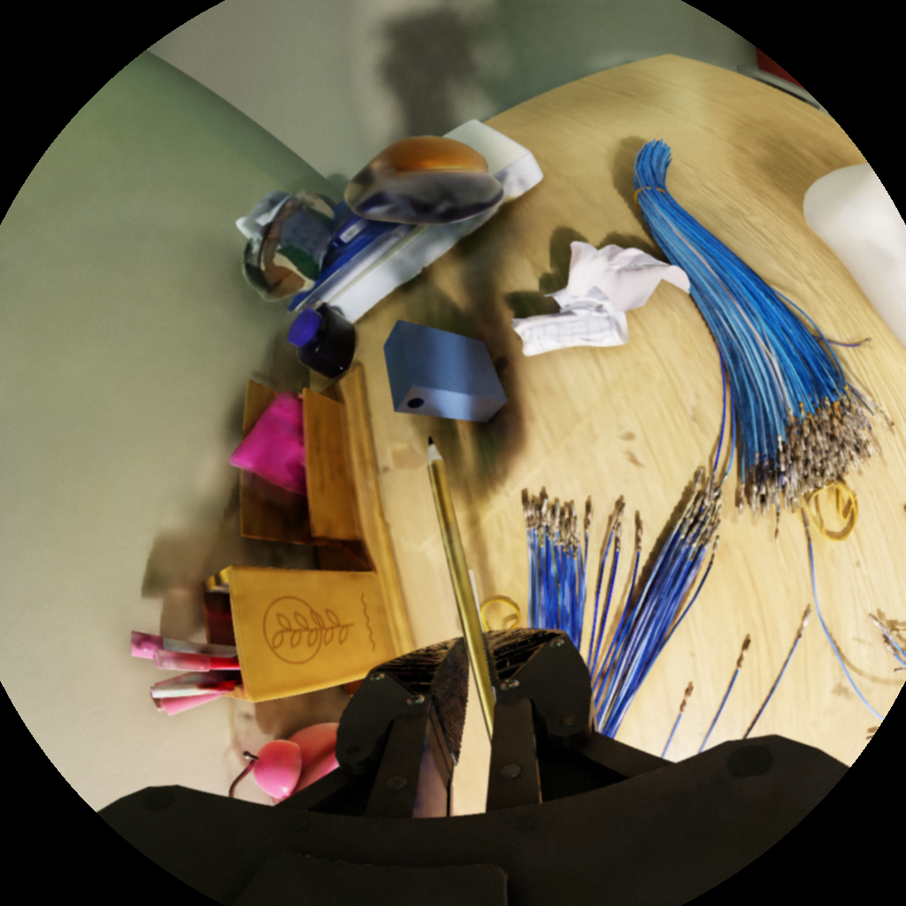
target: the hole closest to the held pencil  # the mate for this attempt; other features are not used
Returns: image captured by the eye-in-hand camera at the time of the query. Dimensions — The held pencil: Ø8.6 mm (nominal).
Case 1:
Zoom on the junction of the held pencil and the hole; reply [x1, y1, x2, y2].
[340, 360, 480, 500]
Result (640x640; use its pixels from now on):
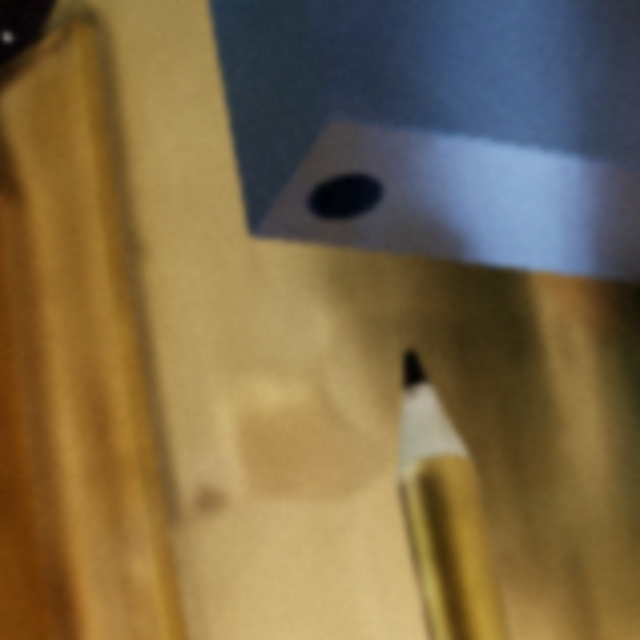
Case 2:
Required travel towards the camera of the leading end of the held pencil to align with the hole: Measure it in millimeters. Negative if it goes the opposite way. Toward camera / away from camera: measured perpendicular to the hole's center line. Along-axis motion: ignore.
-6.0
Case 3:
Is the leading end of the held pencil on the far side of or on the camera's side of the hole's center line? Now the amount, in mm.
6.0 mm to the camera's side
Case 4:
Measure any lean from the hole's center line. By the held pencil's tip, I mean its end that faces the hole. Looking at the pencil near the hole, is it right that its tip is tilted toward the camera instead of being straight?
Yes
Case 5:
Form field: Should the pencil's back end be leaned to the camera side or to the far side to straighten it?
The back end should be leaned 4° to the camera side.
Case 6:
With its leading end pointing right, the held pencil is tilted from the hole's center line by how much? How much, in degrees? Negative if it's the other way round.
+1
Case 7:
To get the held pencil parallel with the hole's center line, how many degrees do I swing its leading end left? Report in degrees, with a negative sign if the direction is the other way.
+1
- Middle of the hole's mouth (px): [345, 197]
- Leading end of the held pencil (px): [408, 349]
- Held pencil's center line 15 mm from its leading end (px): [435, 475]
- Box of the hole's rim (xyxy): [307, 173, 383, 220]
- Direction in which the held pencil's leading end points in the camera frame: [-0.21, -0.91, 0.36]
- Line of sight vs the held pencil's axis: 65 degrees
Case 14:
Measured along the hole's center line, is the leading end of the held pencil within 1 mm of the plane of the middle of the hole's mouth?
No
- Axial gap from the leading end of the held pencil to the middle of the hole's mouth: 25.7 mm
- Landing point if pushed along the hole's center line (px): [365, 162]
